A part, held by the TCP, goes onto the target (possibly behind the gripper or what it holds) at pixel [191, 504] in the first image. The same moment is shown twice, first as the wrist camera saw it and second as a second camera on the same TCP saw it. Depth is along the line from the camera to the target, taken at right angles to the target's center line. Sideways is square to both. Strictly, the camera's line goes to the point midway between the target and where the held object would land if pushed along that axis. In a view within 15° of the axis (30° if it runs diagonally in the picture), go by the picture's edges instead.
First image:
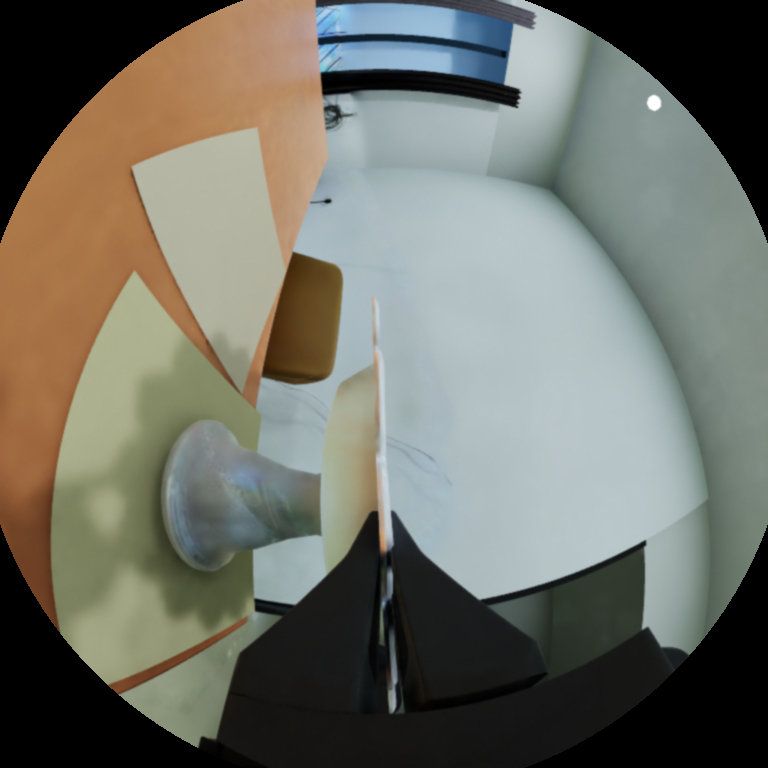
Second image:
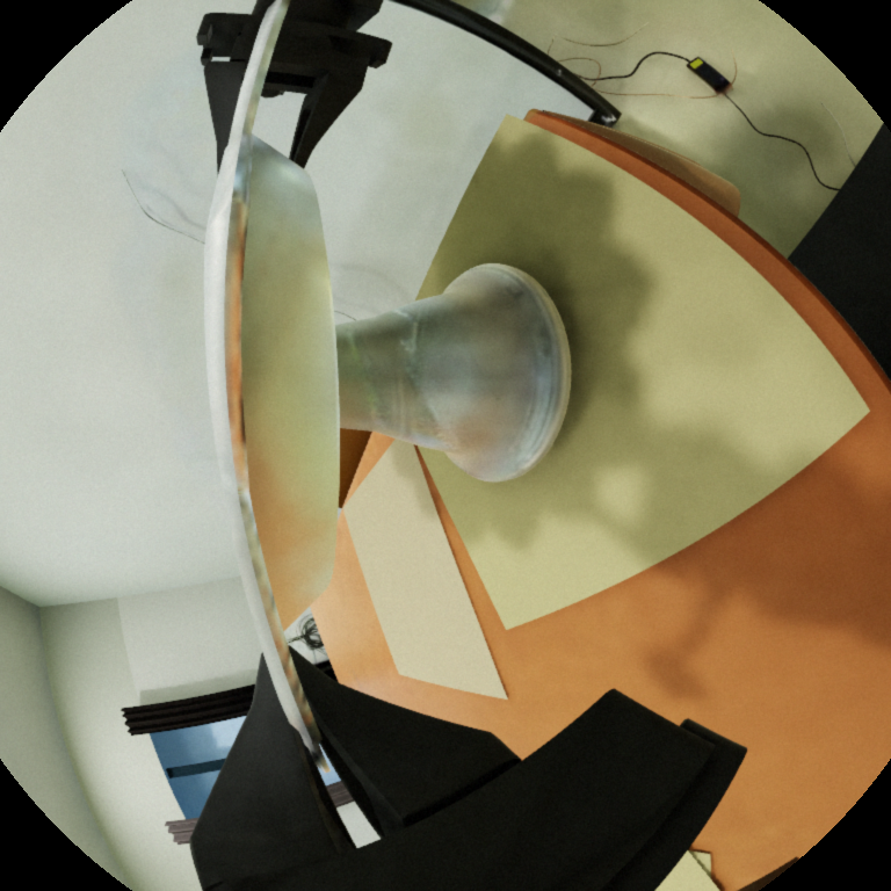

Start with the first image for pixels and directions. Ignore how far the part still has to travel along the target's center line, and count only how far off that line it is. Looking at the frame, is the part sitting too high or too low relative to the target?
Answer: Too high
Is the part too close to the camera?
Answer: No.
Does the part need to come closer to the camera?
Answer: Yes.
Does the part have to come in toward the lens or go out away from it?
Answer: in
